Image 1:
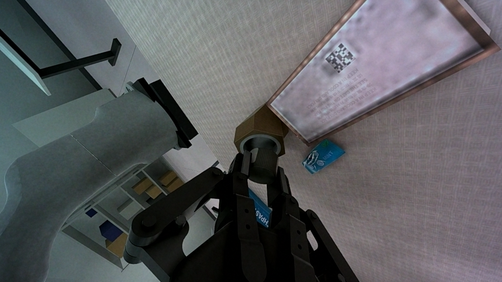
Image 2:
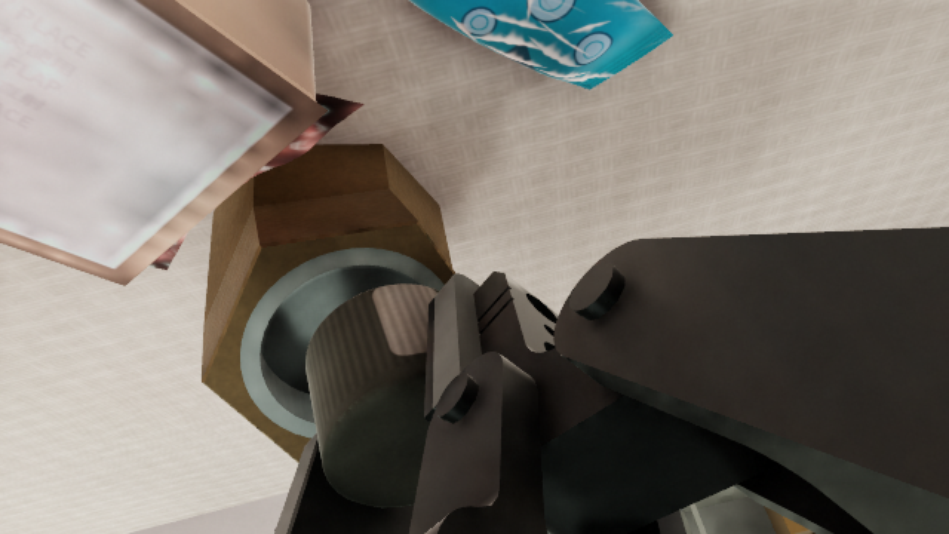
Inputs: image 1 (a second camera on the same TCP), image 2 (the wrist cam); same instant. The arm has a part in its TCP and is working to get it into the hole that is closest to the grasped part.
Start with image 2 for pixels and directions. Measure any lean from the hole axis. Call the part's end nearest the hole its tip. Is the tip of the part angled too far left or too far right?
Too far right
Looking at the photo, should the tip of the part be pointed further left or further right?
It should be pointed further left.
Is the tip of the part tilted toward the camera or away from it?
toward
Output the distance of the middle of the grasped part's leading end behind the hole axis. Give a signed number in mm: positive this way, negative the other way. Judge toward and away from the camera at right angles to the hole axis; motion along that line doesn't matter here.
-1.5
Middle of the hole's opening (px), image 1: (260, 148)
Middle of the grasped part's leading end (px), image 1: (263, 157)
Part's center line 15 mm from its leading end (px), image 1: (261, 169)
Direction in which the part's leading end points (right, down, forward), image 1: [0.23, -0.73, 0.65]
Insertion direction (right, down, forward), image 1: [0.05, -0.73, 0.68]
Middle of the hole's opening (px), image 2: (356, 349)
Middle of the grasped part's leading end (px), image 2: (390, 350)
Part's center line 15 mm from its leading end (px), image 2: (410, 409)
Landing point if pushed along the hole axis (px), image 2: (381, 331)
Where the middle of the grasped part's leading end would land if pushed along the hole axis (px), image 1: (263, 151)
